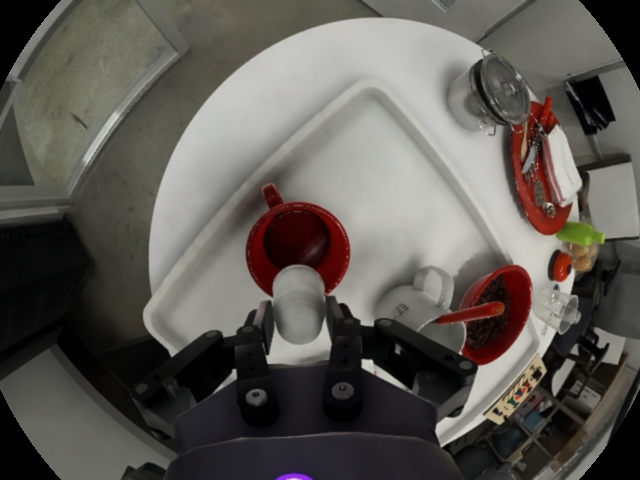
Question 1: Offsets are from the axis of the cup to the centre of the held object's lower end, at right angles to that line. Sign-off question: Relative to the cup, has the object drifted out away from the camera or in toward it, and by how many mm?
Out away from the camera, 30 mm

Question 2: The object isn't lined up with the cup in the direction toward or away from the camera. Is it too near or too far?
Too far

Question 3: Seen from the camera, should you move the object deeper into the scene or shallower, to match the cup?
Shallower

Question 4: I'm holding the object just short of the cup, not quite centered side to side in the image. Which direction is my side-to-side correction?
Rightward.
